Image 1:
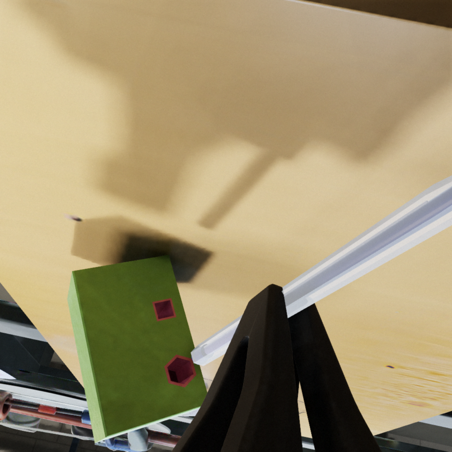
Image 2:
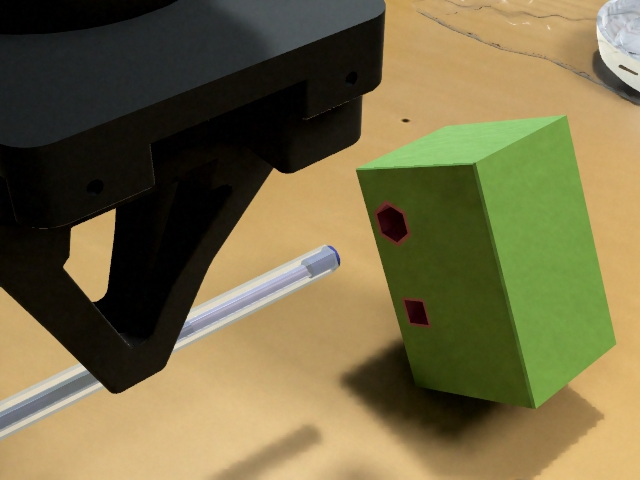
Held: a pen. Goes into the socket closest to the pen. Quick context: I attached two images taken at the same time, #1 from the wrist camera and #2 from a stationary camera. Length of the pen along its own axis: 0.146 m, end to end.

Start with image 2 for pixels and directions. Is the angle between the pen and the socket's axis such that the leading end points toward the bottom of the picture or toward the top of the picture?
down
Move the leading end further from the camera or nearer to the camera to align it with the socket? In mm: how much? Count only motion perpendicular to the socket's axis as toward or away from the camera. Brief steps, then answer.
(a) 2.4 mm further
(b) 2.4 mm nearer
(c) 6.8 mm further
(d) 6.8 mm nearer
Image 2: leading end at [332, 254], socket at [392, 223]
Image 1: leading end at [199, 357], socket at [180, 370]
Let g be the gap along the axis, d the offset away from image 2's camera, and s the offset downward in image 2
s ≈ -0.1 mm
In image 2 it looks 18.0 mm out along the axis: 0.77 g + 0.64 d = 18.0
In image 1 it looks 8.7 mm out along the axis: 0.3 g + 0.95 d - 0.01 s = 8.7
Solving: g = 21.4 mm, d = 2.4 mm
Answer: b
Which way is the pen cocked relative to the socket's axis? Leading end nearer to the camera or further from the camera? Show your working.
Leading end at [332, 254]
50 mm back along its center line: [175, 332]
If it were straight, that would be at [183, 334]
The difference has a component of 6.8 px further from the camera
At about 1.86 px/mm, that's 6.8 / 1.86 = 3.7 mm
Its back end leans asin(3.7 / 50) = 4° that way, so its leading end points nearer to the camera
Answer: nearer
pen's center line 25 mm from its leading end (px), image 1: [224, 341]
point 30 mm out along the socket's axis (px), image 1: [200, 356]
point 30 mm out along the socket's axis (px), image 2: [314, 265]
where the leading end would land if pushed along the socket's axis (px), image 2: [387, 225]
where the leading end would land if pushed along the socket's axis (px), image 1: [184, 367]
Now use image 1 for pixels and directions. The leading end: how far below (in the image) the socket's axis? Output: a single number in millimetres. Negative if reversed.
-1.3
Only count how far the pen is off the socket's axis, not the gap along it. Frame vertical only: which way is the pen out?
Toward the top
